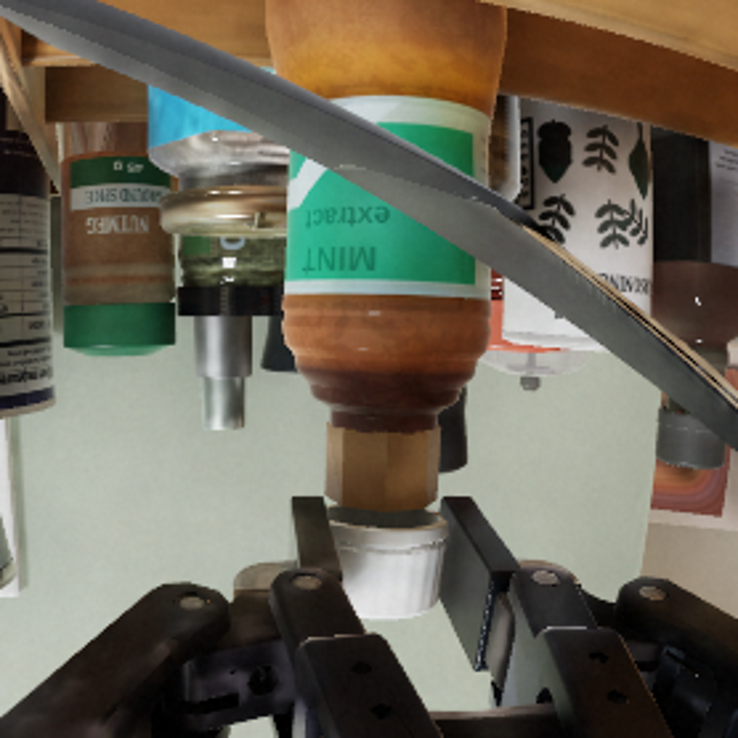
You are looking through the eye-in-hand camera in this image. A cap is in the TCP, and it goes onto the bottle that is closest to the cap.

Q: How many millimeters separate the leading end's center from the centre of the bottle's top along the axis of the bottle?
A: 3 mm
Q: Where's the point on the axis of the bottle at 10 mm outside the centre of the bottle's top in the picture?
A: [379, 541]
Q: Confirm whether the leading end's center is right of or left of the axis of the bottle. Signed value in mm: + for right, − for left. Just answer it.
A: 0
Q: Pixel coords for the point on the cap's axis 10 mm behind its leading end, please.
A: [378, 559]
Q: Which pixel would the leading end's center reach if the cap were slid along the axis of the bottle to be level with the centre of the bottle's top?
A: [381, 501]
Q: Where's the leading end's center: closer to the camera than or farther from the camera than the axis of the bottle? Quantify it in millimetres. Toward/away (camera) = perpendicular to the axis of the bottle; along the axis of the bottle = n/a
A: Can't tell exactly from this view: somewhere between 9 mm closer and 2 mm farther. A closer look or another angle would help.
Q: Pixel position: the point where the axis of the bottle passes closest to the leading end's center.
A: [380, 511]
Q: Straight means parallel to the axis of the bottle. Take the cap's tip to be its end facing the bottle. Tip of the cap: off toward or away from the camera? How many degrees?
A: Away, 4°
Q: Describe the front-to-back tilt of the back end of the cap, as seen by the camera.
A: Leaning toward the camera
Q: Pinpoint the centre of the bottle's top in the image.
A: [381, 497]
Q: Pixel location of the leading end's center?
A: [380, 515]
